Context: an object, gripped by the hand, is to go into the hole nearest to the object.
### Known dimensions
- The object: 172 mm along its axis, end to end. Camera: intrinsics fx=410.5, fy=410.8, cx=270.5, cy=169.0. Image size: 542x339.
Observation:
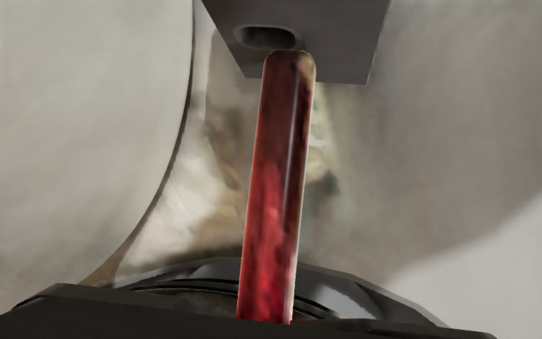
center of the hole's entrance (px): x=267, y=38
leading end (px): x=291, y=52
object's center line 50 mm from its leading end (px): x=274, y=220
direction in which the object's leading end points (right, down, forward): [0.10, -0.99, 0.09]
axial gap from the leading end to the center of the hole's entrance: 2.8 mm
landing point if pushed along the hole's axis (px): x=292, y=43
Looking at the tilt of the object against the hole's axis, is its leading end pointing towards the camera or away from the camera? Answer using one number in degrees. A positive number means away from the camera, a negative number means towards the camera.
-1
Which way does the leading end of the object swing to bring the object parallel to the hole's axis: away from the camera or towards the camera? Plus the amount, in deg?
away, 1 deg
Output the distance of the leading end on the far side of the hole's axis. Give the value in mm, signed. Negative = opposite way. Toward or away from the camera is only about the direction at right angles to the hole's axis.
1.6
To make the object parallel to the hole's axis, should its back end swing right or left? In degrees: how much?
0 deg
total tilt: 1 deg
